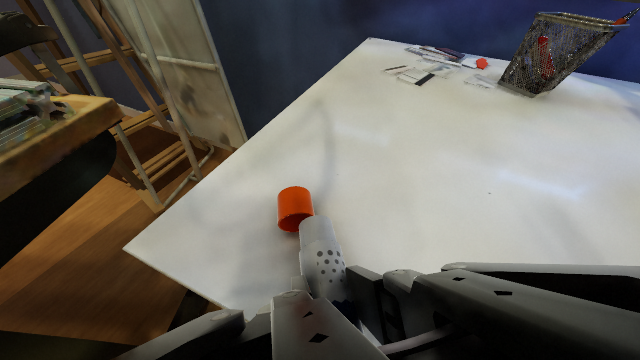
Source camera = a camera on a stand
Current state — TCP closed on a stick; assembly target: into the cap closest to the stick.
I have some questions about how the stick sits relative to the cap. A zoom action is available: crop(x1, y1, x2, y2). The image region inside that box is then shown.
crop(250, 190, 400, 340)
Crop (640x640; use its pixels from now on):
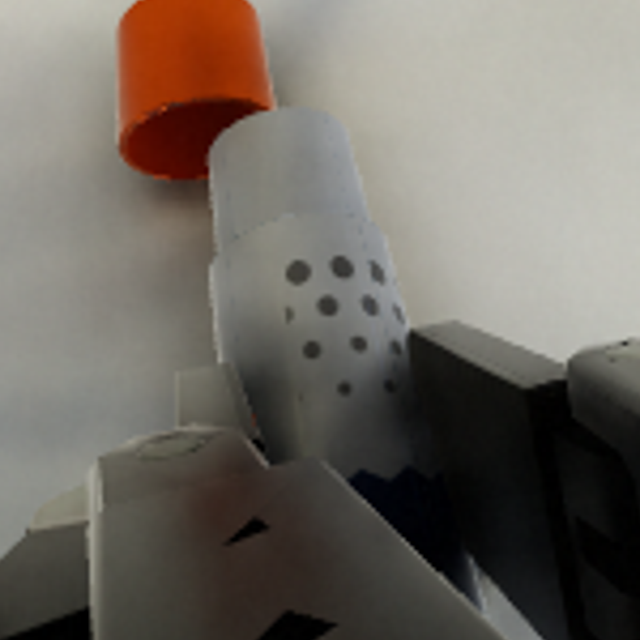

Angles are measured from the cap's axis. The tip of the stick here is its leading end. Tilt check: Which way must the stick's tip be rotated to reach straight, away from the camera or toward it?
The tip must be rotated 6.0° toward the camera.

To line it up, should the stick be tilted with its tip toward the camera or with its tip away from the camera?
Tilt it 6.0° with its tip toward the camera.
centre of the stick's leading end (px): (279, 152)
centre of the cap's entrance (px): (200, 142)
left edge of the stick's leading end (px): (208, 164)
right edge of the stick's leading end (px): (349, 141)
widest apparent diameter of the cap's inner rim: 149 px
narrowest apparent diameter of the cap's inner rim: 74 px
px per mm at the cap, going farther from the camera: 3.0
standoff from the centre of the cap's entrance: 4.8 mm
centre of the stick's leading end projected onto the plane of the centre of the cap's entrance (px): (275, 127)
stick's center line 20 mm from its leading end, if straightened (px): (299, 271)
